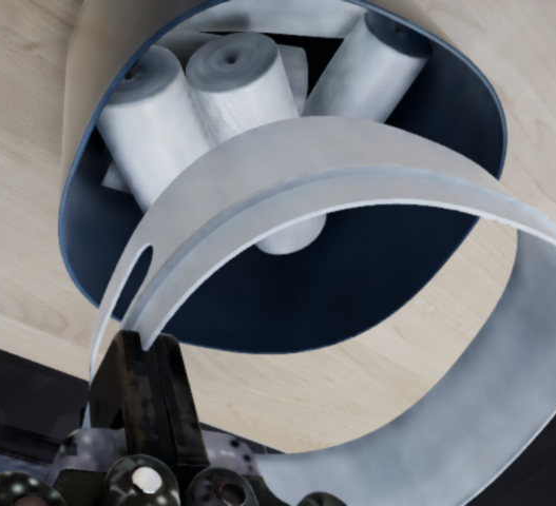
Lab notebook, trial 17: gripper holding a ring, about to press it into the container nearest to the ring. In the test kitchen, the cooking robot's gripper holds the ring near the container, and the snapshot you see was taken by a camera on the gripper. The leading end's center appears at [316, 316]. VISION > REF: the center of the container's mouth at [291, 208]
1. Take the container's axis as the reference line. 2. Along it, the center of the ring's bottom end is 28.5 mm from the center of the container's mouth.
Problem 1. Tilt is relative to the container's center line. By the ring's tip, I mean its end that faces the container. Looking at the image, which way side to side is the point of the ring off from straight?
Left

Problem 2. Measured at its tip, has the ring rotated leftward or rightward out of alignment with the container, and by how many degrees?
Leftward, 4°

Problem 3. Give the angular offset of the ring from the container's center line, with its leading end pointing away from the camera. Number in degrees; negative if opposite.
+4

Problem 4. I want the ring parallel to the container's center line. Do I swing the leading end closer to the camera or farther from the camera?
closer

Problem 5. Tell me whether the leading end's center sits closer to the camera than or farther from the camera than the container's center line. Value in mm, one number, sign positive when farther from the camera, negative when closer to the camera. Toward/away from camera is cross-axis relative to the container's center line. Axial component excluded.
+19

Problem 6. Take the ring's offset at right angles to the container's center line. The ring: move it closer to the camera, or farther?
Closer
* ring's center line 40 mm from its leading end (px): [362, 417]
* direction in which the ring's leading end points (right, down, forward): [-0.30, -0.59, 0.75]
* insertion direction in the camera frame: [-0.25, -0.66, 0.71]
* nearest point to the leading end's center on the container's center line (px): [314, 270]
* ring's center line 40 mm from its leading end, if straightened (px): [354, 426]
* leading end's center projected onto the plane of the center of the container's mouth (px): [294, 254]
